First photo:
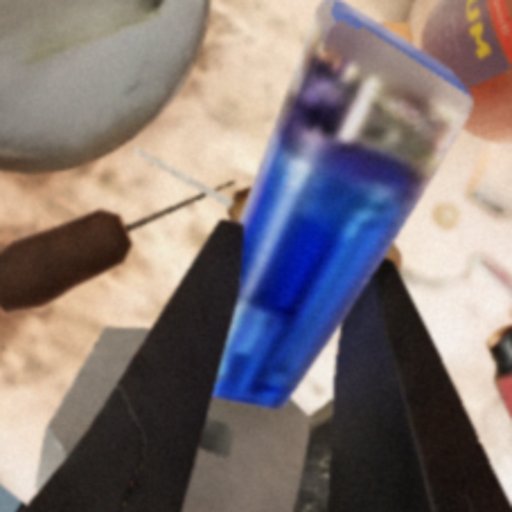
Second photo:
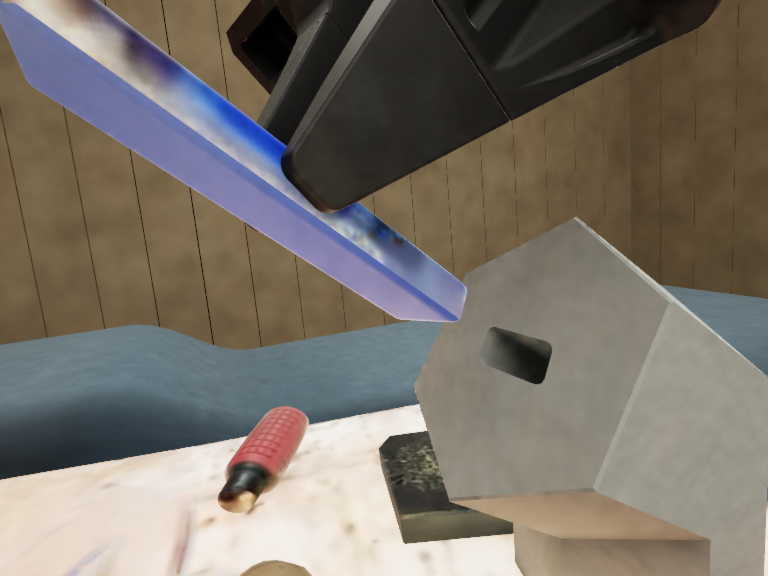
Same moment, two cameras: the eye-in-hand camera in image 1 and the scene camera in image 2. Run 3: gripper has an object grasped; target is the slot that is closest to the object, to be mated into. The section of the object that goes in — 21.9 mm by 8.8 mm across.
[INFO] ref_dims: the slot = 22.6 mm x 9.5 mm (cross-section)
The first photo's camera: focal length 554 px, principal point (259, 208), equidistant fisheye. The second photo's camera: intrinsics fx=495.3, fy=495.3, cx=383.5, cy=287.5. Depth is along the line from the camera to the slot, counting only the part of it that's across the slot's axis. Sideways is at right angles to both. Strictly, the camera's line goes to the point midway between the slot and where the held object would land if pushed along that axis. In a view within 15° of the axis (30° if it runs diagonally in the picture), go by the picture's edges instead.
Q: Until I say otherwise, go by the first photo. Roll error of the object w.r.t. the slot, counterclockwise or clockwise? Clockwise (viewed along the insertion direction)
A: Counterclockwise
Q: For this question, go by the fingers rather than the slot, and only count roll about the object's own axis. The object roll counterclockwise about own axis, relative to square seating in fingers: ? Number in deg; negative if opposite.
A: -1
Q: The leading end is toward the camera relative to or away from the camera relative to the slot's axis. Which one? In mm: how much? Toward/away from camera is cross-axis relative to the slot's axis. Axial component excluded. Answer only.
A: 0.3 mm toward
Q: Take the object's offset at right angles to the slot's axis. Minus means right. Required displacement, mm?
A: 3.2 mm
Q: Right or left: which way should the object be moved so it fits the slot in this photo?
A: left
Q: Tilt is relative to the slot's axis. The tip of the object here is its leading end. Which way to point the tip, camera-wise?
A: Toward the camera.
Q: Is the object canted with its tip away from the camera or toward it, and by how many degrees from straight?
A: Tip away from the camera, 5°
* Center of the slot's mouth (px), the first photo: (191, 426)
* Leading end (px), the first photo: (234, 387)
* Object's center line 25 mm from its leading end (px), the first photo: (270, 319)
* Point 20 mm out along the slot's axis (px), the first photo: (218, 385)
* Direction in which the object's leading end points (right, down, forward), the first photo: [-0.29, 0.74, 0.61]
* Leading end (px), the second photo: (433, 305)
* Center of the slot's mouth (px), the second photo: (513, 353)
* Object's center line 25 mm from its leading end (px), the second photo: (345, 243)
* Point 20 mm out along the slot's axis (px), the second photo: (449, 317)
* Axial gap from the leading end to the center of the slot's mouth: 22.9 mm
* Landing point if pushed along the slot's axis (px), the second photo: (505, 346)
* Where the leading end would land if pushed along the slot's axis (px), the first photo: (201, 434)
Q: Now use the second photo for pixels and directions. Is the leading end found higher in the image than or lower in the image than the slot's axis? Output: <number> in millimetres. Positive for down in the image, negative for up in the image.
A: -0.5
